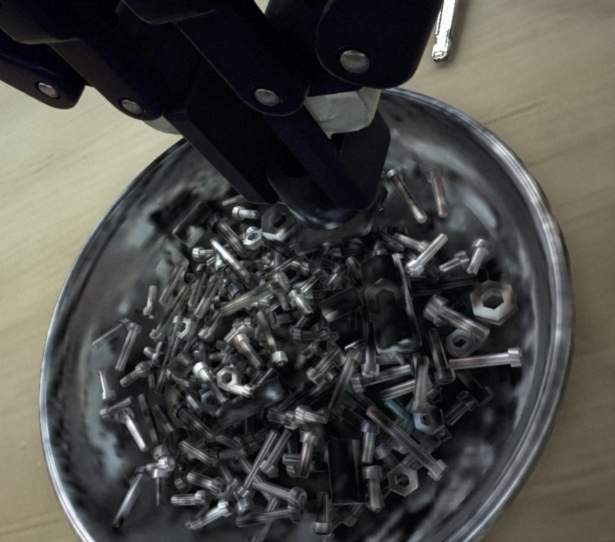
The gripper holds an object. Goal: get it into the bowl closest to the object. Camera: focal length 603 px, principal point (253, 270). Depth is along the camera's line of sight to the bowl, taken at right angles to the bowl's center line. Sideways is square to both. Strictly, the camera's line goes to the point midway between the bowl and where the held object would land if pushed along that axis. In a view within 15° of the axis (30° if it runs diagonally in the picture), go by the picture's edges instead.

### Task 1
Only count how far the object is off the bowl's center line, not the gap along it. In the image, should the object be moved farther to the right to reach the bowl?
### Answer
No
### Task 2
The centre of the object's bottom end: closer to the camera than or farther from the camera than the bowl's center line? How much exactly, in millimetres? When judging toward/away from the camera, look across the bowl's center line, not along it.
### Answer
4.4 mm farther
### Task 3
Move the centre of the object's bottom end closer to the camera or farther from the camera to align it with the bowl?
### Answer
closer
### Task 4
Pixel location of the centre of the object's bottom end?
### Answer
(330, 195)
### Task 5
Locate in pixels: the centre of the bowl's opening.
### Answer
(251, 308)
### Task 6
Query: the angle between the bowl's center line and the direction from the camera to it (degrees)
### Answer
36
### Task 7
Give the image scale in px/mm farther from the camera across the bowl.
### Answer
3.2
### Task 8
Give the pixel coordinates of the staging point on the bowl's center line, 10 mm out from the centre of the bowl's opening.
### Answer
(231, 293)
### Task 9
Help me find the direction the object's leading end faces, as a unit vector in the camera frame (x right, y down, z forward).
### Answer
[0.44, 0.47, 0.76]
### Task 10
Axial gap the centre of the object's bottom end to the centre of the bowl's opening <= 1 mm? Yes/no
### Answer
no
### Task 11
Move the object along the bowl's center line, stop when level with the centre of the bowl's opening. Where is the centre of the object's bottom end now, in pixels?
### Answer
(338, 207)
